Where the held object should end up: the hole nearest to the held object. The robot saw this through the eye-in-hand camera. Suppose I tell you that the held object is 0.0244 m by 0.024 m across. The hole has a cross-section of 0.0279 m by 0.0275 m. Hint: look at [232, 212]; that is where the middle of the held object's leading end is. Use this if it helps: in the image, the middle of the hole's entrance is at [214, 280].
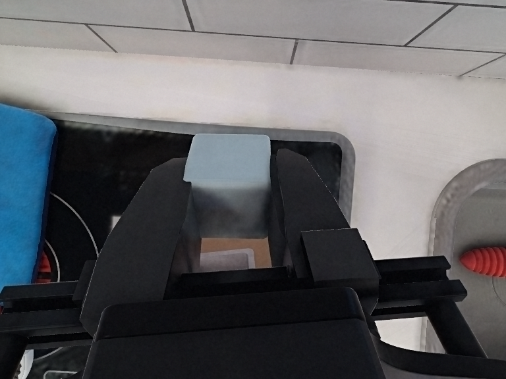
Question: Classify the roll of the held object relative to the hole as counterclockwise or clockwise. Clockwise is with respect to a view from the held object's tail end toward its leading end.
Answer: Clockwise
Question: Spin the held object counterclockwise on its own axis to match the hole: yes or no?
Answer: Yes
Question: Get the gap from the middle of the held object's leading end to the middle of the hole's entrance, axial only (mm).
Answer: 31.4
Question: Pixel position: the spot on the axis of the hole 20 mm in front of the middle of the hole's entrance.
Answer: [205, 241]
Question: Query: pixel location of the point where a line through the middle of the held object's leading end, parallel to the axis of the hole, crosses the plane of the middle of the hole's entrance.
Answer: [241, 276]
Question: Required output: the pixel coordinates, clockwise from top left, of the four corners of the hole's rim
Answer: [182, 259], [247, 252], [251, 306], [173, 314]
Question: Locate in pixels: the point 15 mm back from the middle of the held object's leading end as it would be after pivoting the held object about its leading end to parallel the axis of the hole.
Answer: [226, 174]
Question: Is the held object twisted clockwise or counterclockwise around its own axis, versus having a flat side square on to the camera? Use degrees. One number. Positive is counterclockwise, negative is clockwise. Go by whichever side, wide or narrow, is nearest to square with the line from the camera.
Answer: -7
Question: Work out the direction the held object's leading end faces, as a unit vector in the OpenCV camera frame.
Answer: [0.00, 0.72, 0.69]
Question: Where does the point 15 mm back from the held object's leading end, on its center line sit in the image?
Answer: [230, 179]
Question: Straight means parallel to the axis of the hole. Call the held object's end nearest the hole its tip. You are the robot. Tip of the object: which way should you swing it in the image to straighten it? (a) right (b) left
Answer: a
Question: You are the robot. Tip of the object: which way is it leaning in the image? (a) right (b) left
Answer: b
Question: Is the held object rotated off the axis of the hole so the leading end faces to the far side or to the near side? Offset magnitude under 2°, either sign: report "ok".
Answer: Far side
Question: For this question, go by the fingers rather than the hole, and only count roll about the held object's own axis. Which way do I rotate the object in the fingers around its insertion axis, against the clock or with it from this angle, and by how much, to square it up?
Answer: Against the clock, 6°
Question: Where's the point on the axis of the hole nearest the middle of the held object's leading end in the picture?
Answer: [200, 216]
